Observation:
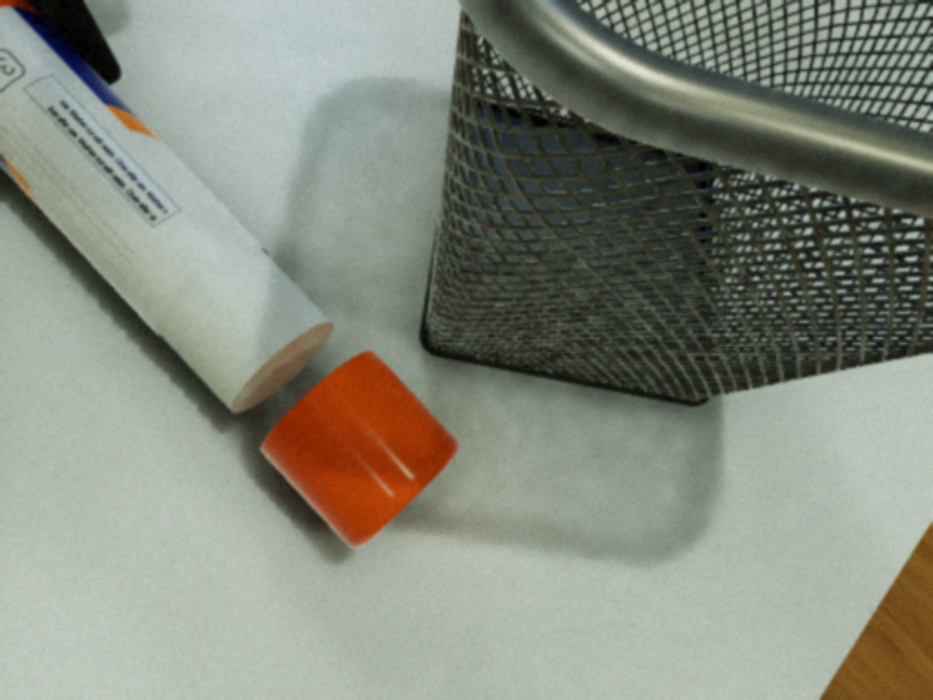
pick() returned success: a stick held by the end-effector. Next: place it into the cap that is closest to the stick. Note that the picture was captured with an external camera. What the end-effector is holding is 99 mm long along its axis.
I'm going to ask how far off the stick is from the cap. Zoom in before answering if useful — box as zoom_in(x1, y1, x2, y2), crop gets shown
zoom_in(0, 0, 580, 580)
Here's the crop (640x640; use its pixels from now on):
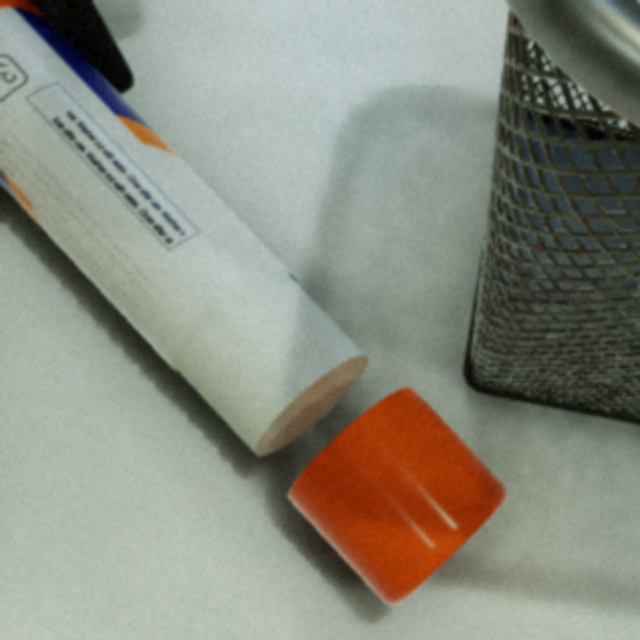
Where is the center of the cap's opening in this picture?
(351, 441)
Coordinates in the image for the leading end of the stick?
(313, 405)
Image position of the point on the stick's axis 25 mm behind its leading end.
(216, 302)
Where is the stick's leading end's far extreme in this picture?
(324, 416)
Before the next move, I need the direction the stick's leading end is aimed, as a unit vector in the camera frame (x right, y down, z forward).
[0.69, 0.72, -0.07]
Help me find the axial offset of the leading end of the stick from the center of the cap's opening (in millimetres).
9.3 mm
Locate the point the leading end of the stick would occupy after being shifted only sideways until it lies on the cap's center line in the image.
(314, 402)
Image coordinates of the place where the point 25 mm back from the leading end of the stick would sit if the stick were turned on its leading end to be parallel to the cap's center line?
(217, 302)
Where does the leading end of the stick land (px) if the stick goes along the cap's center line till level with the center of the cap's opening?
(350, 445)
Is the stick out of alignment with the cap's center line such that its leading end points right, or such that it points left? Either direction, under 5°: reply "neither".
neither
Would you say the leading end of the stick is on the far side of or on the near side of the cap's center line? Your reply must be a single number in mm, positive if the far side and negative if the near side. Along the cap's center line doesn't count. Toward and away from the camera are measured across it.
1.6
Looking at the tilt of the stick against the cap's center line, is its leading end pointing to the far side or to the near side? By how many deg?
0°
